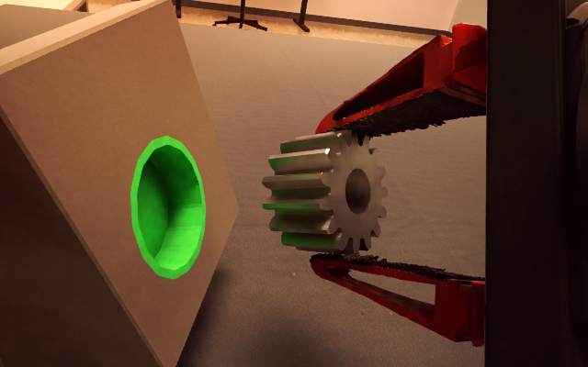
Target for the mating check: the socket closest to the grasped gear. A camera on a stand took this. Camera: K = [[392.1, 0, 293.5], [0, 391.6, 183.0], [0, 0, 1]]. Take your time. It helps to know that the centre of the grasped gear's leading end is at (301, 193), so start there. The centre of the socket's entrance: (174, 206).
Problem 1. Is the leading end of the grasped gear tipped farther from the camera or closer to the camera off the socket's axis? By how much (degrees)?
farther, 29.1°

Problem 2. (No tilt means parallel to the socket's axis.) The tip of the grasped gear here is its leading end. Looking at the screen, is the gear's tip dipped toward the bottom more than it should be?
No

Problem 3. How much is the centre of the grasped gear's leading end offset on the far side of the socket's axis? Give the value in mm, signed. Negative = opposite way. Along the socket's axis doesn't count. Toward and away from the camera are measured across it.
20.5

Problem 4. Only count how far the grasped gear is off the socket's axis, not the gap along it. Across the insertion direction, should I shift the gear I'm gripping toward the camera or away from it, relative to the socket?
I should shift it toward the camera.
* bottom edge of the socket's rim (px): (178, 268)
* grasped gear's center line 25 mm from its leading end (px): (357, 191)
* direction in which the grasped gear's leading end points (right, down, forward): [-0.75, 0.04, 0.66]
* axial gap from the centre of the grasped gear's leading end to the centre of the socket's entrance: 41.4 mm
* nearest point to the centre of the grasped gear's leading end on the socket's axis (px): (289, 198)
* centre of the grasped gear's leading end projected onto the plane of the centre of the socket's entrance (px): (200, 200)
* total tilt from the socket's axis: 29.2°
